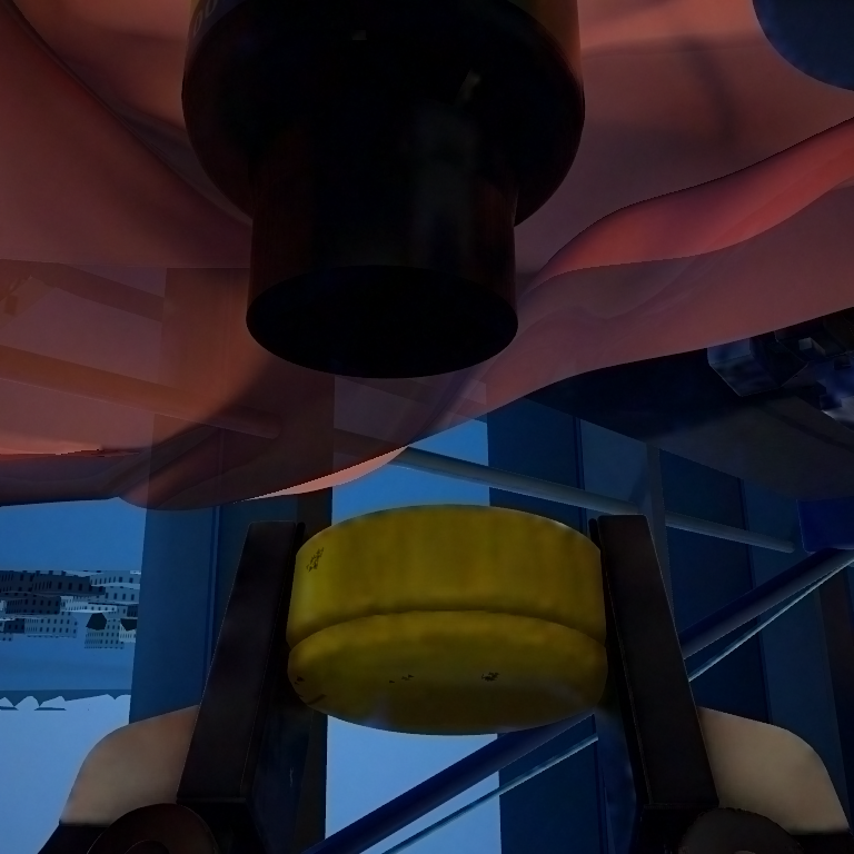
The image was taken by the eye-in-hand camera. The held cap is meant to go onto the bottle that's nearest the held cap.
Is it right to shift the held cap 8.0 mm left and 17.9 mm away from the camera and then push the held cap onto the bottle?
No. That move goes the wrong way. Tilt the held cap's back end 16.7° away from the camera, pivoting on its leading end. Shift the held cap 8.0 mm left and 17.9 mm towards the camera. Then push it straight on.
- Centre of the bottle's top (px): (383, 331)
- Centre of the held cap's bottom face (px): (448, 577)
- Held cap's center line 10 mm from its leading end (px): (449, 654)
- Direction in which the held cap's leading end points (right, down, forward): [0.01, -0.83, 0.56]
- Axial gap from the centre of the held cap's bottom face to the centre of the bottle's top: 26.7 mm
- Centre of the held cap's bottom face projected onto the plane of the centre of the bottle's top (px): (446, 384)
